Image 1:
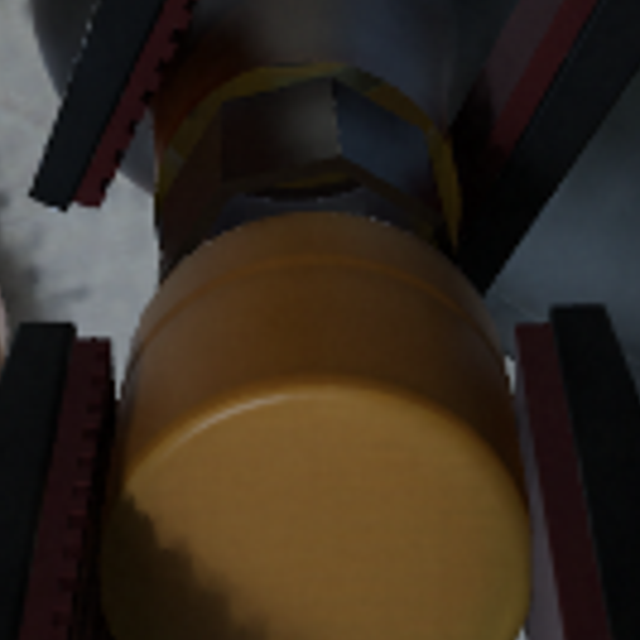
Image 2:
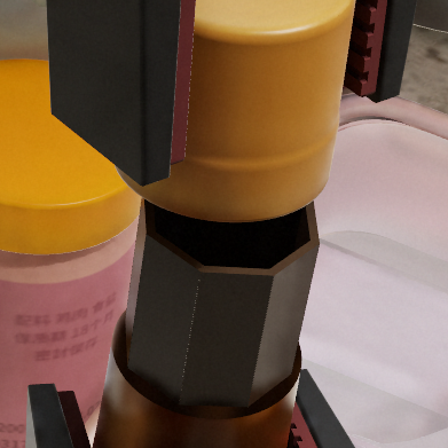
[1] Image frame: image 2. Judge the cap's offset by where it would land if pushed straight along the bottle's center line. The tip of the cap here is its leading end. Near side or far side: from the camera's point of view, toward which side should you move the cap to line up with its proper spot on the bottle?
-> Near side
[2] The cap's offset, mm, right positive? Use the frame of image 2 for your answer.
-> -2.7 mm
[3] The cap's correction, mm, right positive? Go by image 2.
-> 2.7 mm
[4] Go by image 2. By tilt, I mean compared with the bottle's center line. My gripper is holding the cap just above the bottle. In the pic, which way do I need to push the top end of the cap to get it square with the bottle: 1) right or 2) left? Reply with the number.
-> 1
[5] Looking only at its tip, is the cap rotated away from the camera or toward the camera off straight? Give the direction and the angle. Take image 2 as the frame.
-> Toward the camera, 5.6°
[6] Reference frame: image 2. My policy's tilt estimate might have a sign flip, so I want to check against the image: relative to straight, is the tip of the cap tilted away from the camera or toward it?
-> The tip is tilted toward the camera.
